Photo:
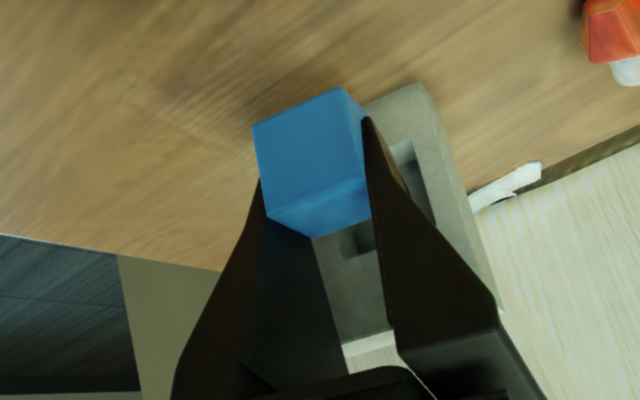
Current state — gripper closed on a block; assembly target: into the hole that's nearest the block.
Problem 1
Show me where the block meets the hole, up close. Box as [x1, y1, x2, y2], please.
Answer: [240, 70, 510, 340]
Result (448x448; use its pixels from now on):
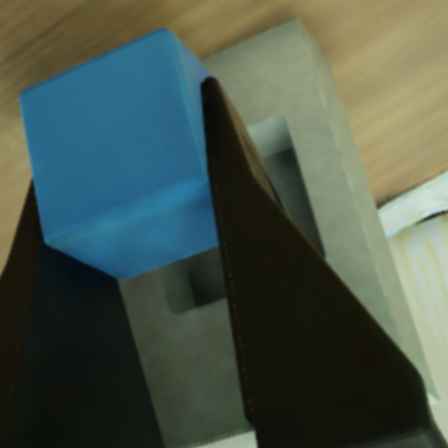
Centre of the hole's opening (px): (227, 214)
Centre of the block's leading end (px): (174, 184)
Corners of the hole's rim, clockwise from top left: (139, 171), (283, 112), (327, 262), (170, 317)
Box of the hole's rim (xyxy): [139, 112, 327, 317]
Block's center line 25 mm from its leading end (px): (115, 139)
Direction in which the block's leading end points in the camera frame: [0.44, 0.28, 0.85]
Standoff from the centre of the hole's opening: 29.2 mm
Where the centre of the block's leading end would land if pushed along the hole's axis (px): (230, 229)

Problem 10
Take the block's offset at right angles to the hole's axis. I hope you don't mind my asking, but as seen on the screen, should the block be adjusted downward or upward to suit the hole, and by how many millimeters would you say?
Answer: Upward, 3.5 mm

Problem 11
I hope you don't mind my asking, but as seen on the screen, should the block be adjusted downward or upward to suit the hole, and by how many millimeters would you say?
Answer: Upward, 3.5 mm

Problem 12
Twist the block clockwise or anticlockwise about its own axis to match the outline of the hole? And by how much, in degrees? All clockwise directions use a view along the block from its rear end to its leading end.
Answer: 0°

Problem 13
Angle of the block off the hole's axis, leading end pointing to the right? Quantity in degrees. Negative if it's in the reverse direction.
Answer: -1

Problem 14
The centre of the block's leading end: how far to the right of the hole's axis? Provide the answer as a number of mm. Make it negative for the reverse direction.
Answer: 0.5

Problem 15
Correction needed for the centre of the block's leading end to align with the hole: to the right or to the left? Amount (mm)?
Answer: Left, 0.5 mm
